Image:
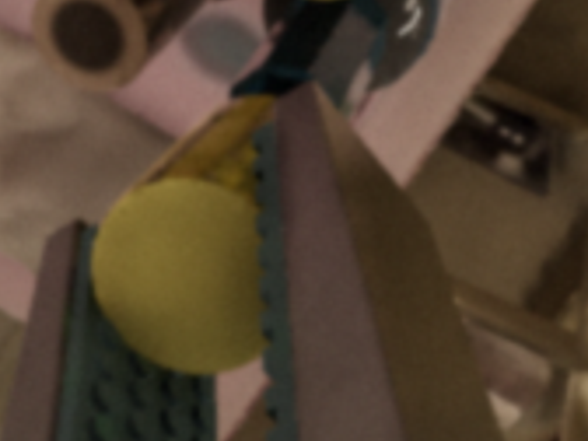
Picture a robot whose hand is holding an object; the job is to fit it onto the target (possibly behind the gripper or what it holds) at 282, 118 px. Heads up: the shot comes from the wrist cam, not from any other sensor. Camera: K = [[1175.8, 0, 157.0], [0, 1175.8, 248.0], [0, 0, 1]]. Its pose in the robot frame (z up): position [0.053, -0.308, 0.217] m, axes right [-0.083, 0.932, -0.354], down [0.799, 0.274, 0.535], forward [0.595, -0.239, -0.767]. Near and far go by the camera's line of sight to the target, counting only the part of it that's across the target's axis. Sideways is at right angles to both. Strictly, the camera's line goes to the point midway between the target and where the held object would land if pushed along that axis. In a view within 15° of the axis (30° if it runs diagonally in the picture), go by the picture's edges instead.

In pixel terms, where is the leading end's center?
x=262, y=178
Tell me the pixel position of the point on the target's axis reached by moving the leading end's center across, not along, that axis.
x=244, y=181
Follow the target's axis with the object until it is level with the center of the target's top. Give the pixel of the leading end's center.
x=299, y=115
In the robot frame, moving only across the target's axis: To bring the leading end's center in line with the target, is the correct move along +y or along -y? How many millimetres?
2.2 mm -y
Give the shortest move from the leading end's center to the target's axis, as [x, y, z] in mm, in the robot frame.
[1.2, -2.2, 0.0]
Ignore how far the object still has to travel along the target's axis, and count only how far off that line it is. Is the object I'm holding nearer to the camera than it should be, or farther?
It's nearer than it should be.
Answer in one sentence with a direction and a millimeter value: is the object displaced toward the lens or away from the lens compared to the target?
It is displaced 1.8 mm toward the lens.
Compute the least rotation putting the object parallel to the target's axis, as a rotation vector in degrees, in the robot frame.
[3, 14, 0]
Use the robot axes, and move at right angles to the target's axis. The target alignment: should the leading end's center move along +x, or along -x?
+x
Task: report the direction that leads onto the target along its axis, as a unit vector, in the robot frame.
[0.00, 0.00, -1.00]
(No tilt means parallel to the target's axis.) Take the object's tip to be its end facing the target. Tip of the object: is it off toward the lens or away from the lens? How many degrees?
Away from the lens, 14°
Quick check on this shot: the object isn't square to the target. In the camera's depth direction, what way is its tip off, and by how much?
Away from the camera, 14°
